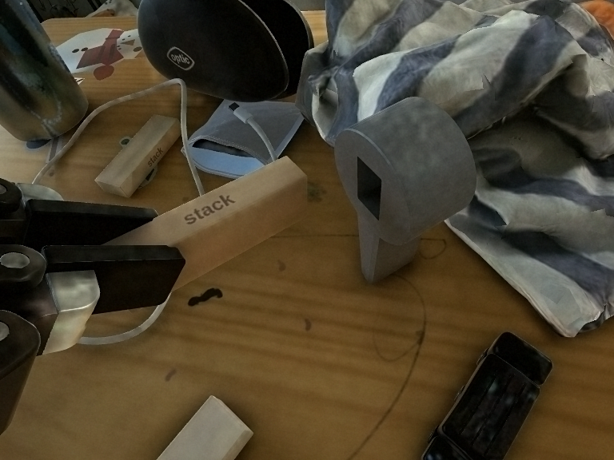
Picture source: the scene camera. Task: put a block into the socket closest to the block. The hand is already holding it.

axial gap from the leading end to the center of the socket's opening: 0.0225 m
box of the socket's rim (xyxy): [357, 155, 381, 221]
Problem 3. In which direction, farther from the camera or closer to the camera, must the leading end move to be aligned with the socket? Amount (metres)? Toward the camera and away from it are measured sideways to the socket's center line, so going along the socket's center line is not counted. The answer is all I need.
0.0093 m closer
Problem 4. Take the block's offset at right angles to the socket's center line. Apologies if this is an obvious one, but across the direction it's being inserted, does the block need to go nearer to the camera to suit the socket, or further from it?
nearer
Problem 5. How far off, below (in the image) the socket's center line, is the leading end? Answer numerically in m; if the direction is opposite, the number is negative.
-0.0143
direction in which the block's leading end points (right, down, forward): [0.81, -0.47, 0.35]
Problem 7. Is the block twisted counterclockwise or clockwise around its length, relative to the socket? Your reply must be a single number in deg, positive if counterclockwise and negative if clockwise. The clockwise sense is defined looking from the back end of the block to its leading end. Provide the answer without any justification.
-2
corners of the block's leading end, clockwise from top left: (286, 154), (307, 175), (307, 216), (289, 196)
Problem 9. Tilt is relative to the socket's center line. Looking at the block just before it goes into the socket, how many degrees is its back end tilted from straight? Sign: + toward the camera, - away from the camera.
+9°
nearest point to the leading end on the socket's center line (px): (319, 216)
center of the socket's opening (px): (368, 189)
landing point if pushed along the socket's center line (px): (344, 162)
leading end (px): (297, 187)
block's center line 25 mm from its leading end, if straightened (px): (242, 215)
